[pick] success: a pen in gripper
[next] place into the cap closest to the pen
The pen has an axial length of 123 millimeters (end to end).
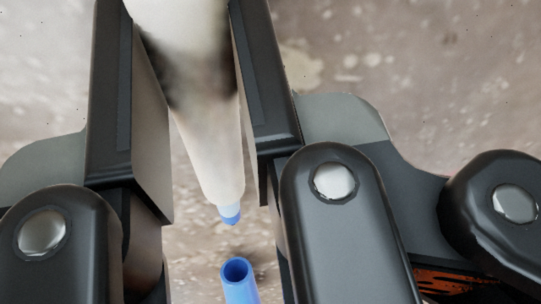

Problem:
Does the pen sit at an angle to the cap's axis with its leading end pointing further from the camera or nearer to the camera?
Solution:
Further
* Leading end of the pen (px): (232, 223)
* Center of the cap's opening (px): (235, 270)
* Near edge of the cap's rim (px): (238, 281)
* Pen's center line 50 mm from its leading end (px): (214, 145)
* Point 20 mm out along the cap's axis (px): (229, 245)
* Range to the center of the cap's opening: 16.3 cm
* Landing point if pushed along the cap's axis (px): (242, 268)
